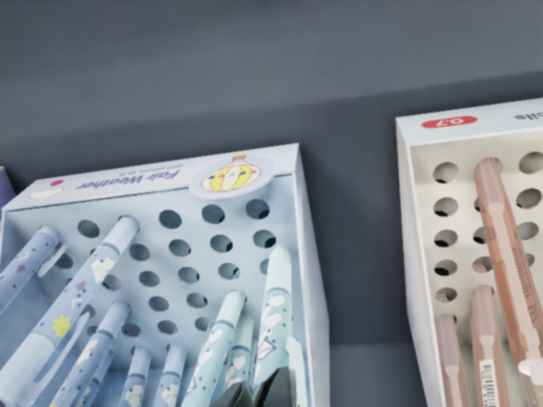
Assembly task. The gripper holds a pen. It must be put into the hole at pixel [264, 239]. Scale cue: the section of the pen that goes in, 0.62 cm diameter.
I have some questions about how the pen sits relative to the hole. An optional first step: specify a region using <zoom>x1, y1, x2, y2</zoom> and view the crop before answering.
<zoom>220, 200, 320, 300</zoom>
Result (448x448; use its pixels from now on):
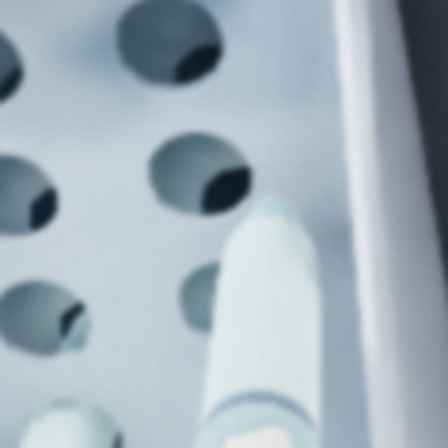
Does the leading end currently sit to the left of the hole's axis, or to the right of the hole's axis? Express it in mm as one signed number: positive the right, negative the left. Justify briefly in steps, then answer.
Leading end at (273, 200), hole at (199, 177)
Gap along the axis ≈ 3.5 mm
Pushed straight in, it lands at (275, 183)
Its miss has a component of 75.6 px to the right
Scale that way ≈ 9.1 px/mm
Offset = 75.6 / 9.1 = 8.3 mm
Final answer: +8.3
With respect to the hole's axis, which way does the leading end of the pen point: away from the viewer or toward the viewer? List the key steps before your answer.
If it were straight, the pen would be seen about 33° from end-on
It's seen about 25° from end-on
Its tail end leans 33 - 25 = 8° toward the viewer, so its leading end points away from the viewer
Final answer: Away
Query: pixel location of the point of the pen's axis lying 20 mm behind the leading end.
(268, 284)
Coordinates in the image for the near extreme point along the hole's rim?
(205, 132)
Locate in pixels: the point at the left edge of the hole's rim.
(146, 169)
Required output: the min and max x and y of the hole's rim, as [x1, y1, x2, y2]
[147, 131, 252, 221]
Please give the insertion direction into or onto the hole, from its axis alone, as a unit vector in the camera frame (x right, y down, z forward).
[0.08, -0.47, 0.88]
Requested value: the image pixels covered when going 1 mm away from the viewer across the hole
7.6
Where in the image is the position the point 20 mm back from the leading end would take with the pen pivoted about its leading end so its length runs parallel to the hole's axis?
(260, 310)
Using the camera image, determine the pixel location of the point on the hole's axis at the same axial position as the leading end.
(196, 194)
